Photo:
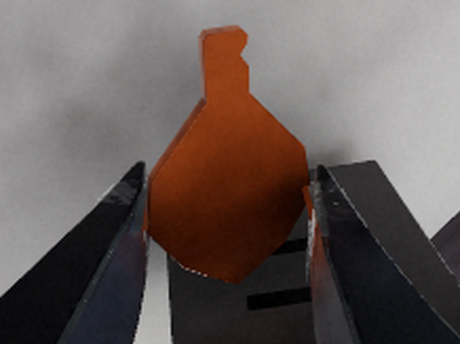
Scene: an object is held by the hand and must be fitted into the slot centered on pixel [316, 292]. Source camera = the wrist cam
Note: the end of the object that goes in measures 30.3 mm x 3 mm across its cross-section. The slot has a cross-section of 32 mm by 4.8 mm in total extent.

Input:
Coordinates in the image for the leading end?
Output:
[235, 281]

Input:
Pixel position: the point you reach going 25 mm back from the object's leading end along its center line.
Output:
[230, 190]

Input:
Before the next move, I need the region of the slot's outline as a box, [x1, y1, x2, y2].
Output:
[243, 272, 387, 311]

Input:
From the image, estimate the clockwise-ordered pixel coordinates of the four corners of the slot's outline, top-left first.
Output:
[243, 295], [380, 272], [387, 286], [246, 311]

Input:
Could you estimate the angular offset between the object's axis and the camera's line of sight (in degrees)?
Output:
44 degrees

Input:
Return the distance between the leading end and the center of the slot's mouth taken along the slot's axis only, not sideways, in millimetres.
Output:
6.6 mm

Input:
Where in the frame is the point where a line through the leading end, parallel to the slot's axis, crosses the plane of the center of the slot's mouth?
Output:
[237, 301]

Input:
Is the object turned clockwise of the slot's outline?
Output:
No.

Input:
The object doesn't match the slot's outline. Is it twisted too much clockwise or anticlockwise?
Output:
anticlockwise

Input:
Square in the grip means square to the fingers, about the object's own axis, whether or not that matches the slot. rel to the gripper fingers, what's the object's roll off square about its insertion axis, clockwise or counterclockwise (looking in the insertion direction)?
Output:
counterclockwise

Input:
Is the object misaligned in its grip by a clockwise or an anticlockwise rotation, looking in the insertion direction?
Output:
Anticlockwise

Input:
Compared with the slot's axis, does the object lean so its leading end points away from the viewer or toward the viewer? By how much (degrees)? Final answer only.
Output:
away, 1 degree

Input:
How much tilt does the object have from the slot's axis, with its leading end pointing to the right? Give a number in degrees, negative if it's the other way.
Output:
-1

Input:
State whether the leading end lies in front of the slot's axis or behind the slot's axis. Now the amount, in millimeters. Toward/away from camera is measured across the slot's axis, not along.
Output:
in front, 2.2 mm
